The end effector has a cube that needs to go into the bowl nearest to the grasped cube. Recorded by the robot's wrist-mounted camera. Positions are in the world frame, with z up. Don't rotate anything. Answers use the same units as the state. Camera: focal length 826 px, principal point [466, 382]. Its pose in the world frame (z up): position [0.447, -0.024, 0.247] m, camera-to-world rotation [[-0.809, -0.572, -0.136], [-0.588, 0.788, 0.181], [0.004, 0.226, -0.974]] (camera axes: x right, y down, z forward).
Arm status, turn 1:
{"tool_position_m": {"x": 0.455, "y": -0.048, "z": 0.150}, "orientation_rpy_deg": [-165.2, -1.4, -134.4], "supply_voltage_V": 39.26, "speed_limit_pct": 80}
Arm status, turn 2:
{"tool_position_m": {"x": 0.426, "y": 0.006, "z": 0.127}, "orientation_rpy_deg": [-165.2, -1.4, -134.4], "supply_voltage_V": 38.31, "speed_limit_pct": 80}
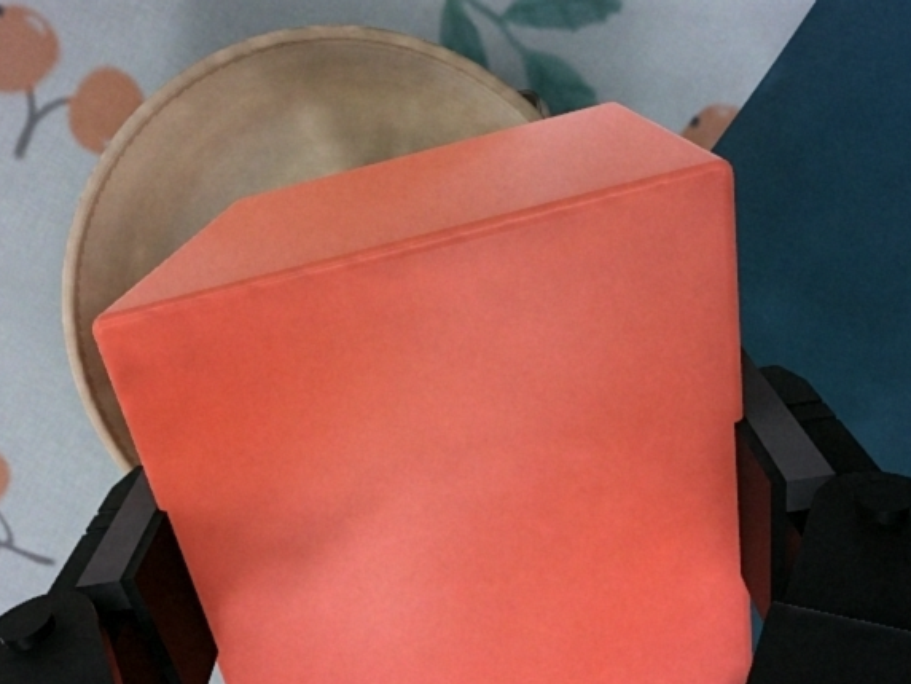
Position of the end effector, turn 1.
{"x": 0.455, "y": -0.048, "z": 0.150}
